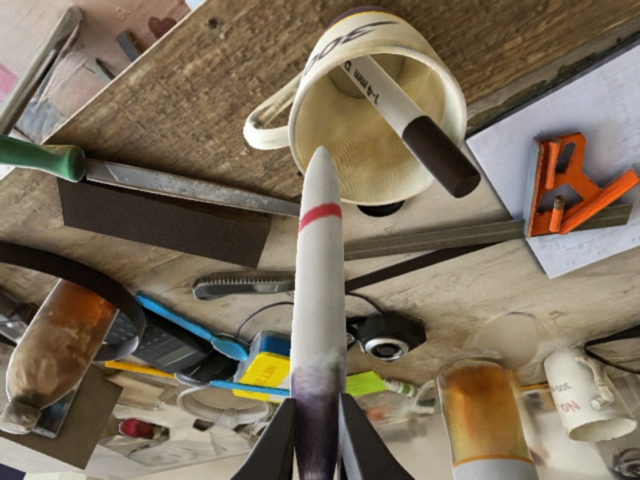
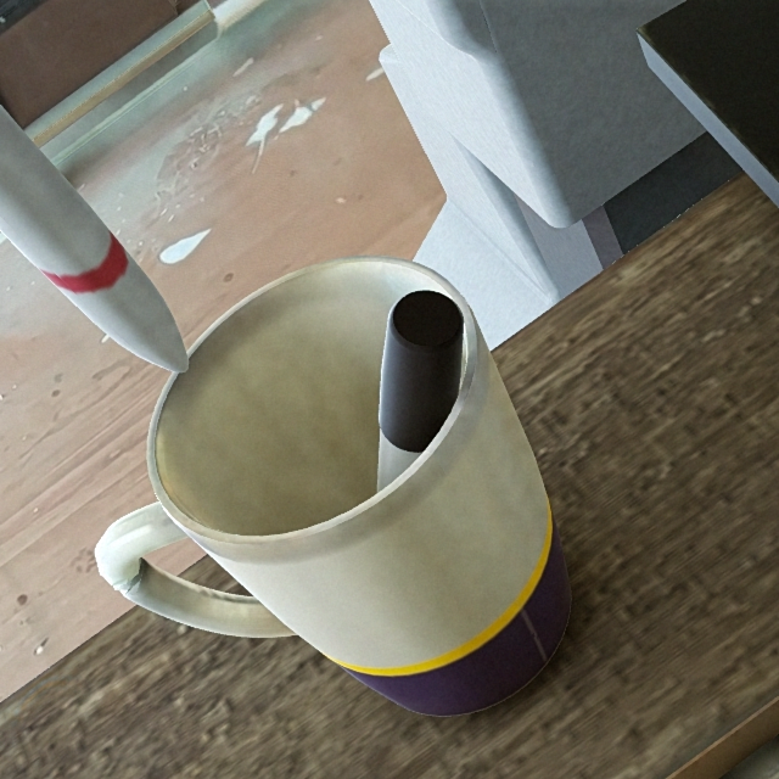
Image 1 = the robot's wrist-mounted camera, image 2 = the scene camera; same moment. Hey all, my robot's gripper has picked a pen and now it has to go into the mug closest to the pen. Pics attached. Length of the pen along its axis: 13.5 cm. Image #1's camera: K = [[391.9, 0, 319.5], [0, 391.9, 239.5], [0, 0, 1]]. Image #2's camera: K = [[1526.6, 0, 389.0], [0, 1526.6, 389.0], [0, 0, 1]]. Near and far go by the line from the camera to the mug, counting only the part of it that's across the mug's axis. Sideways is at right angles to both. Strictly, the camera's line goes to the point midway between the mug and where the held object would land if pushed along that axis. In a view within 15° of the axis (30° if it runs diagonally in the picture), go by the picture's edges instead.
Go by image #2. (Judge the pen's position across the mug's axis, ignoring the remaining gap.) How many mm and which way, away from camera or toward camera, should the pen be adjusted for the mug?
16.7 mm toward the camera.

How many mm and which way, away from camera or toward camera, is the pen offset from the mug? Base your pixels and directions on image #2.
16.7 mm away from the camera.

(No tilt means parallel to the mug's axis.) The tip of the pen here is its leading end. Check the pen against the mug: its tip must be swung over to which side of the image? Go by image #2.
Left

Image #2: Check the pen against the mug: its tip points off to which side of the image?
Right

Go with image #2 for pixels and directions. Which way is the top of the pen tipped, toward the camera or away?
toward

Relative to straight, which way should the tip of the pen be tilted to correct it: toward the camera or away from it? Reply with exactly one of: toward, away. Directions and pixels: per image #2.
toward
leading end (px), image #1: [322, 146]
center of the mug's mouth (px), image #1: [375, 137]
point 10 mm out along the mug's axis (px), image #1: [377, 148]
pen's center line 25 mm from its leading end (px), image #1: [321, 184]
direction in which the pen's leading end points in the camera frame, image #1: [0.01, -0.78, 0.62]
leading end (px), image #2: [185, 370]
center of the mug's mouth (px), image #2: [306, 392]
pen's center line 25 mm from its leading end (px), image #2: [130, 309]
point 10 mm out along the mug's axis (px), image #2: [288, 365]
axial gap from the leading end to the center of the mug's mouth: 1.29 cm
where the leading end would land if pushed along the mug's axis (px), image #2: [210, 403]
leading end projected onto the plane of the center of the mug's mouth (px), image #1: [322, 132]

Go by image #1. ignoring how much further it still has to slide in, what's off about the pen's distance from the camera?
it's too close

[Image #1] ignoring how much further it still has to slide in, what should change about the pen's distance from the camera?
make it farther
